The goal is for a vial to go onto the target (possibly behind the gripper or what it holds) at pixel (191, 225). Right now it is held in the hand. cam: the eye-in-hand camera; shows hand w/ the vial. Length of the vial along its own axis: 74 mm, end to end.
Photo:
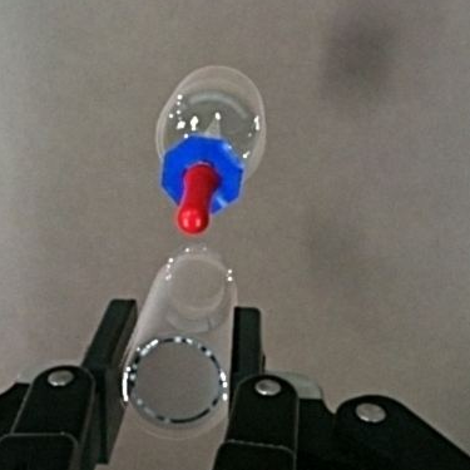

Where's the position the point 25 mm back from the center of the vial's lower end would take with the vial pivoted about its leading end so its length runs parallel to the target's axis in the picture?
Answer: (190, 319)

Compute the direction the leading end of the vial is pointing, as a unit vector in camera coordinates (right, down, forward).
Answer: [0.04, -0.17, 0.98]

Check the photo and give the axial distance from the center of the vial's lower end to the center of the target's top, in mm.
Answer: 26.7

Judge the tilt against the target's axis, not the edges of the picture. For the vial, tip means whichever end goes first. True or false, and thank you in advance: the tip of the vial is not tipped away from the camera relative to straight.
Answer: False

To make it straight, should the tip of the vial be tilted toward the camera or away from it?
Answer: The tip should be tilted 13° toward the camera.

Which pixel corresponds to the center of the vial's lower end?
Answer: (198, 274)

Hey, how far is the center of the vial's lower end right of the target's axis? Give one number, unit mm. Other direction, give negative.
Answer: 6.1

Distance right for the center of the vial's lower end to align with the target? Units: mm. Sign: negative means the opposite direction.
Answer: -6.1

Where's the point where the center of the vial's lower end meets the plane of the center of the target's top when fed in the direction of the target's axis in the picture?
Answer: (205, 236)

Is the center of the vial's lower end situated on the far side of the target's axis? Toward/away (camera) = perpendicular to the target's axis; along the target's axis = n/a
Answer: yes

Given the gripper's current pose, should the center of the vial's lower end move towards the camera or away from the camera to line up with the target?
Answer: towards

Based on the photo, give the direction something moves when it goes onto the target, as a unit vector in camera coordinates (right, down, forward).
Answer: [0.07, -0.39, 0.92]
